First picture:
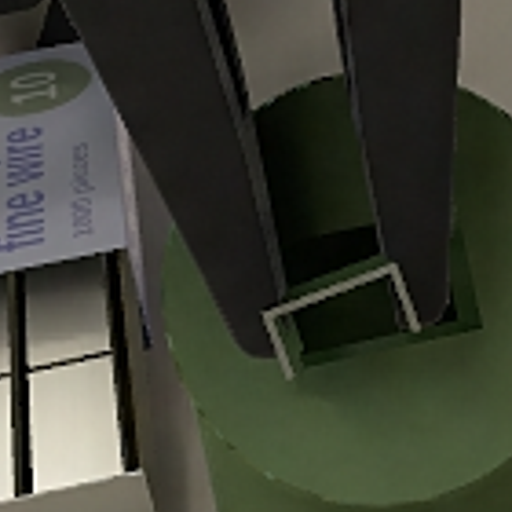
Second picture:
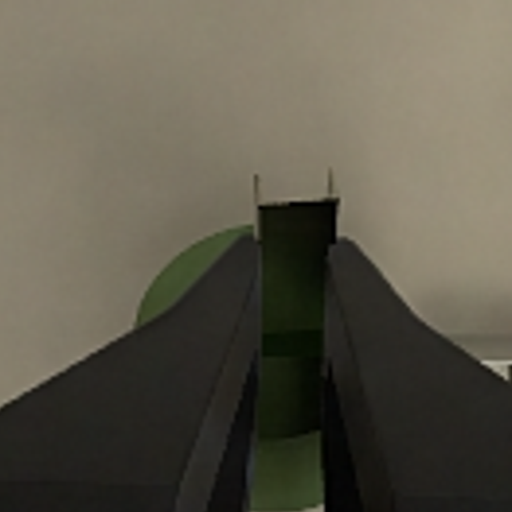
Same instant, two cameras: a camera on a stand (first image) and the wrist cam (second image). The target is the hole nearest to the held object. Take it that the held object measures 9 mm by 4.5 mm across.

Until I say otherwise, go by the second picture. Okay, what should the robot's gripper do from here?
Tilt the held object's tail end 4° to the left, pivoting on its leading end. Twist it 9° clockwise, as seen from its tail end. Shift the held object 3.3 mm to the left. Then push it straight in.
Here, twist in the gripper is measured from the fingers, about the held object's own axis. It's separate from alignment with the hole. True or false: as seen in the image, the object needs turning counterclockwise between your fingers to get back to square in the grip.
False
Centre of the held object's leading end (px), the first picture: [341, 300]
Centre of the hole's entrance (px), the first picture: [380, 286]
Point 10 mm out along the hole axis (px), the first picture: [392, 289]
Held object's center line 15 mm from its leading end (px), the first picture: [341, 311]
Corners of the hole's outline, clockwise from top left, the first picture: [278, 244], [456, 206], [482, 328], [304, 368]
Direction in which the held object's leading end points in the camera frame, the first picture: [-0.03, 0.06, 1.00]
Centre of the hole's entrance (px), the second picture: [266, 324]
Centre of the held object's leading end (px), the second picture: [292, 316]
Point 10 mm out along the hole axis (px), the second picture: [261, 277]
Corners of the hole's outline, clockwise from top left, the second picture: [213, 294], [323, 293], [323, 356], [208, 357]
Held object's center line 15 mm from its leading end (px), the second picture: [294, 241]
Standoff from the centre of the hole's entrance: 1.4 mm
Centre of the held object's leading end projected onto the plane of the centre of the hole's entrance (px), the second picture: [293, 322]
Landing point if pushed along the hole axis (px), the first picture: [340, 299]
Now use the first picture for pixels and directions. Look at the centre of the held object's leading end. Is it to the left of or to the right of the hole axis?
Left
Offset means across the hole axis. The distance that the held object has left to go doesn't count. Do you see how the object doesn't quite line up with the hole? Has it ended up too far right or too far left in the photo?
It's ended up too far left.
